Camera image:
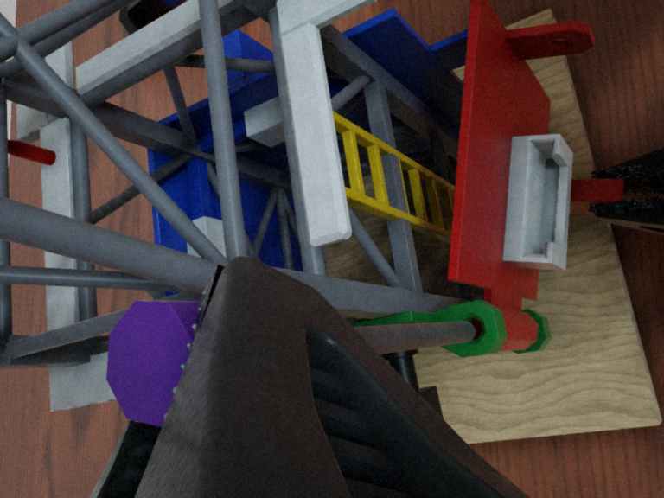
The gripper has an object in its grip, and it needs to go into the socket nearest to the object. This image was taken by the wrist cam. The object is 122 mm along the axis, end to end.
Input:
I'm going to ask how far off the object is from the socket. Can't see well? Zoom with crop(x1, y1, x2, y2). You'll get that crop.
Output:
crop(410, 260, 510, 360)
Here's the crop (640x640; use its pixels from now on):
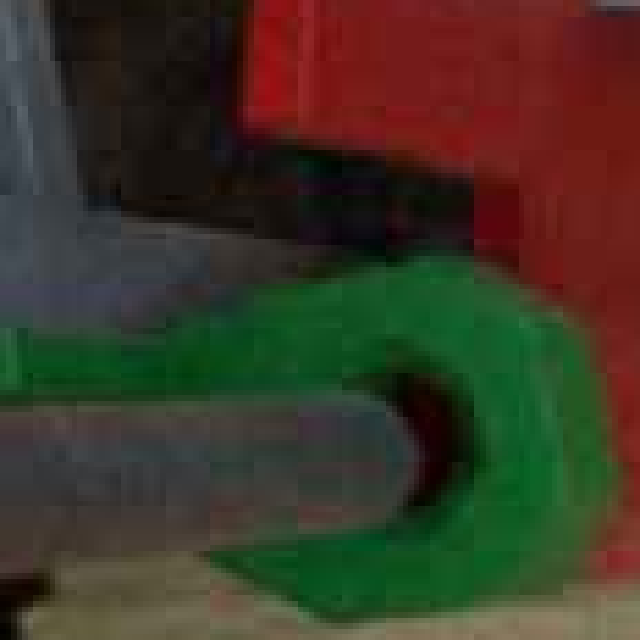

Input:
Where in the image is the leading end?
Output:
(398, 454)

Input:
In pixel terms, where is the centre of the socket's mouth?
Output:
(382, 440)

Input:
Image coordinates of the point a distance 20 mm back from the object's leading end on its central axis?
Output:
(239, 469)

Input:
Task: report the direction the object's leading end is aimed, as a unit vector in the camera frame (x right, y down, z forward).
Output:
[0.52, 0.08, 0.85]

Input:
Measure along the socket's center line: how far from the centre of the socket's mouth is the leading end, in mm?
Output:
3.0 mm

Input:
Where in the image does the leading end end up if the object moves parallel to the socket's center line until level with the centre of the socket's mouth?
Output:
(418, 455)

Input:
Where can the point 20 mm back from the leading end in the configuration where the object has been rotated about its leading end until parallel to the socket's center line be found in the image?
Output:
(242, 447)

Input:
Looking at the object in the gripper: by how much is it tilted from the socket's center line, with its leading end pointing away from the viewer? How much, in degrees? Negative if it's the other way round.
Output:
0

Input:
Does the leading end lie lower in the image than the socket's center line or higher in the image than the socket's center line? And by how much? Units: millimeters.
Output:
0.6 mm lower

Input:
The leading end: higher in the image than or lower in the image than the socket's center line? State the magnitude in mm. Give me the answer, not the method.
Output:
0.6 mm lower

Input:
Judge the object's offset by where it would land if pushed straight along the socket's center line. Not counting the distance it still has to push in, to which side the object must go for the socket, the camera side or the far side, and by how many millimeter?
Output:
To the far side, 1.8 mm.

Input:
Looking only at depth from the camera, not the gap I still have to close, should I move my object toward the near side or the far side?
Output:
Toward the far side.
